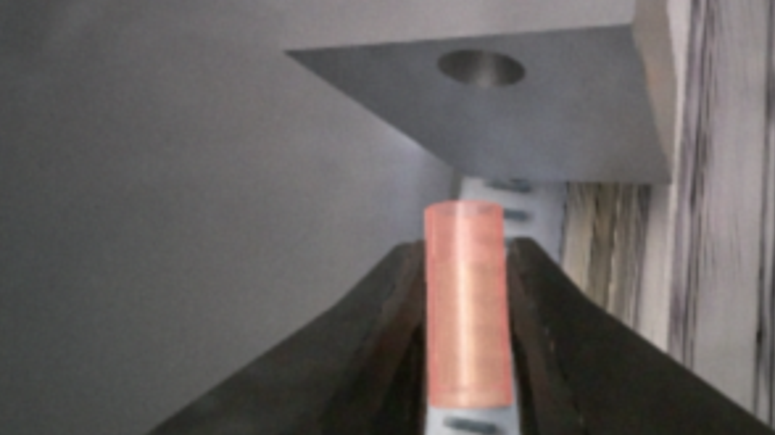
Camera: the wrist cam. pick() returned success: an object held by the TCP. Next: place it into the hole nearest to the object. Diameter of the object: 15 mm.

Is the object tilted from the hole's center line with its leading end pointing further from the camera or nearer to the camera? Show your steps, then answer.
If it were straight, the object would be seen about 80° from end-on
It's seen about 77° from end-on
Its rear end leans 80 - 77 = 3° nearer to the camera, so its leading end points further from the camera
So: further

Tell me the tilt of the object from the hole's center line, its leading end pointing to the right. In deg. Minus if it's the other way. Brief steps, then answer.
Leading end at (463,209)
30 mm back along its center line: (469,373)
If it were straight, that would be at (442,371)
The difference has a component of 26.5 px to the right
At about 5.57 px/mm, that's 26.5 / 5.57 = 4.8 mm
Its rear end leans asin(4.8 / 30) = 9° that way, so its leading end points to the left
So: -9
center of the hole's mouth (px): (481,69)
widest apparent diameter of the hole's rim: 89 px
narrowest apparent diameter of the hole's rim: 36 px
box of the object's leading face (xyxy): [424, 200, 502, 217]
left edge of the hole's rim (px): (437,64)
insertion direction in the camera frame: [0.13, -0.97, 0.22]
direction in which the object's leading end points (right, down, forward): [-0.02, -0.96, 0.28]
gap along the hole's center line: 30.1 mm
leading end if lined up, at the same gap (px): (462,211)
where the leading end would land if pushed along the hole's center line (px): (482,65)
